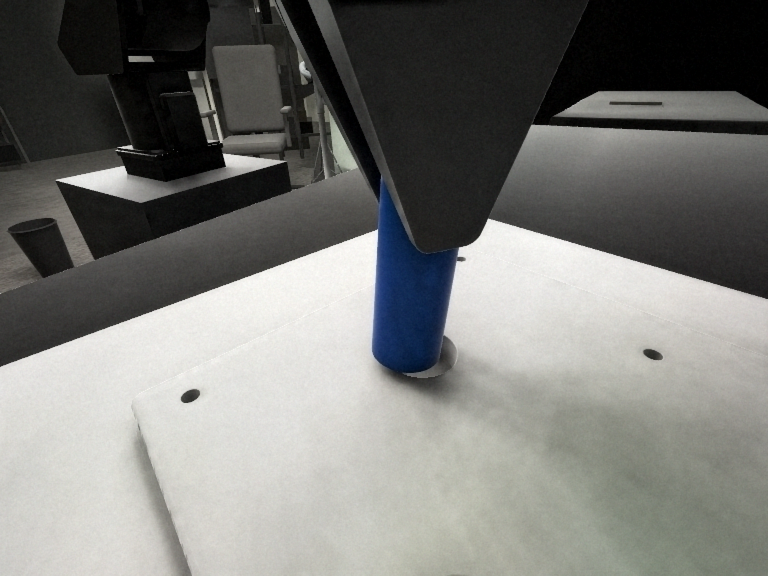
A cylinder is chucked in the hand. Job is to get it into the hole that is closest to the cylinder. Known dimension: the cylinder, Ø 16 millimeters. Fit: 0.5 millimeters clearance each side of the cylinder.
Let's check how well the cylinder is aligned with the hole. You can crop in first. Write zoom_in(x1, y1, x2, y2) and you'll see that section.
zoom_in(270, 180, 510, 420)
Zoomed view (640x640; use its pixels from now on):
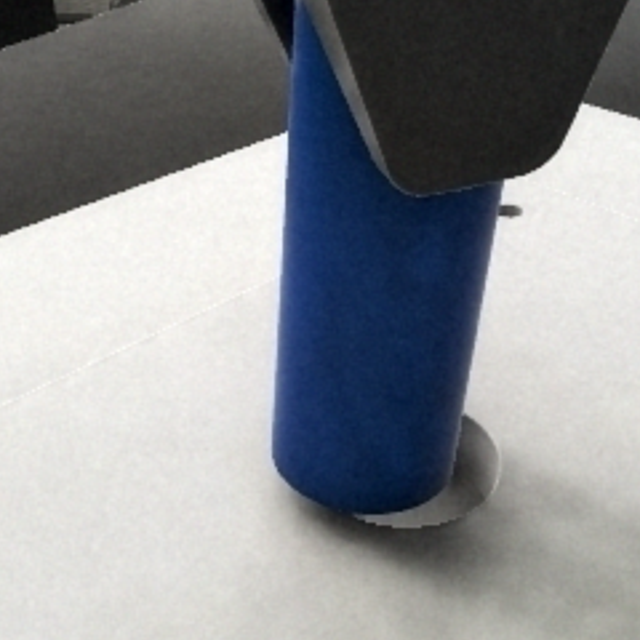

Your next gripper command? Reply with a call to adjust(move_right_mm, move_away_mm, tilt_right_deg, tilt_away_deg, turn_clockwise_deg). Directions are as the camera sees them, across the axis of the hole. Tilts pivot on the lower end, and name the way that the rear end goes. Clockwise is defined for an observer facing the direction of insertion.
adjust(3.5, 1.3, -5, -1, 0)

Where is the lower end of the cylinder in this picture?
(361, 454)

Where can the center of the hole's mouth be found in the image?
(401, 455)

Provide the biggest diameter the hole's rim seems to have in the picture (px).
194 px

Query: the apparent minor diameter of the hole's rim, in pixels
128 px

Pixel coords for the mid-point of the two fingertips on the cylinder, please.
(388, 118)

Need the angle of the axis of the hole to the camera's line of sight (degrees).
49 degrees

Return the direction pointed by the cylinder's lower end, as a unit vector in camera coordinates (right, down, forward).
[-0.06, 0.86, 0.50]

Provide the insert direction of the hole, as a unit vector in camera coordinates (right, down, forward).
[0.03, 0.86, 0.52]

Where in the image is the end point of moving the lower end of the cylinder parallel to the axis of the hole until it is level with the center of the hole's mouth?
(361, 464)

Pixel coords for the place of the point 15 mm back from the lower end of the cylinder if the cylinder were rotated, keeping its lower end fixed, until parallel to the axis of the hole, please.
(361, 311)

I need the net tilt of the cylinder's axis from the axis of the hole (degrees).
5 degrees
